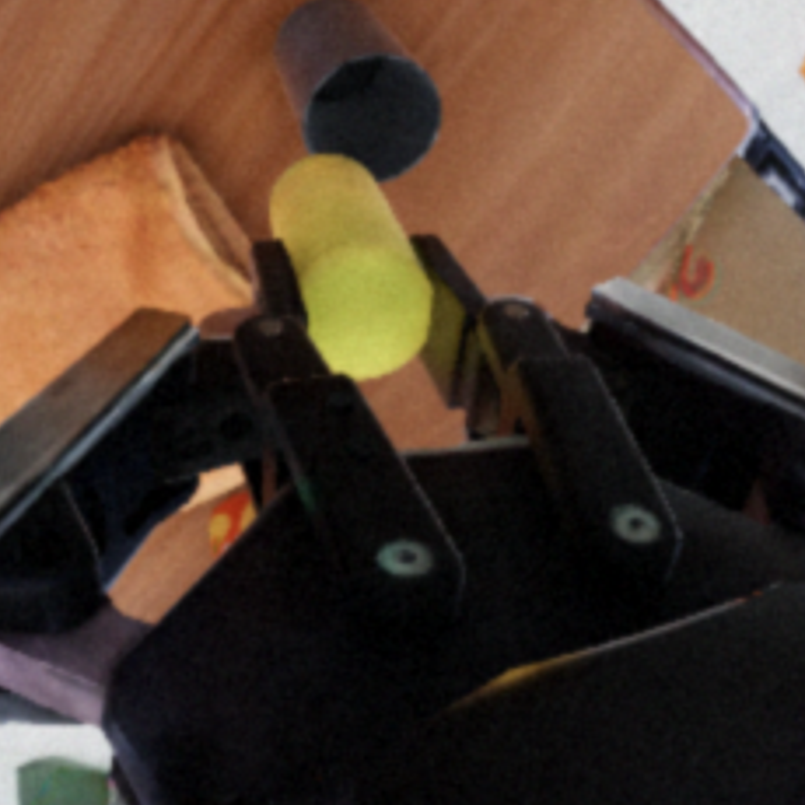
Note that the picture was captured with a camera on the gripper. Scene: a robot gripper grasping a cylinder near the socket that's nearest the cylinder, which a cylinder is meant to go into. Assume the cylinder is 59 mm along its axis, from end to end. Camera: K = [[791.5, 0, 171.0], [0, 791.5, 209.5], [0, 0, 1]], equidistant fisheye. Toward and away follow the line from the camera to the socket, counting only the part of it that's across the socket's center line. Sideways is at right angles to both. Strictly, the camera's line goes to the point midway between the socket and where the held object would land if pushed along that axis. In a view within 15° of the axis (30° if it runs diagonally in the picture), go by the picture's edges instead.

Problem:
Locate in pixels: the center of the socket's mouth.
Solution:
(373, 121)

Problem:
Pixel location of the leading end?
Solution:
(325, 206)

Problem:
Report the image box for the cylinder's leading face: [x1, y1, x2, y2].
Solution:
[269, 153, 380, 257]

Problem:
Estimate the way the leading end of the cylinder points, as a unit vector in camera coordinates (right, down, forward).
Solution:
[0.05, -0.37, 0.93]

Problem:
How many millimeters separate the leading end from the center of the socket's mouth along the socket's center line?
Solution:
34.4 mm

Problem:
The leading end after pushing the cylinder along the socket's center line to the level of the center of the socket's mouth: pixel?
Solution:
(302, 147)

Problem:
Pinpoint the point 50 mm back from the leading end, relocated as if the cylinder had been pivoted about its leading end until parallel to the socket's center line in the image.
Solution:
(369, 329)

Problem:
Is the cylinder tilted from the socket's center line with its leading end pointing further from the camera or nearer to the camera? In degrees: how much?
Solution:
further, 11°

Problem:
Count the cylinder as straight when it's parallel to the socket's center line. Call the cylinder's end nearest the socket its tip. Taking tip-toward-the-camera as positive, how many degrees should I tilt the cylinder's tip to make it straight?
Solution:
11 degrees
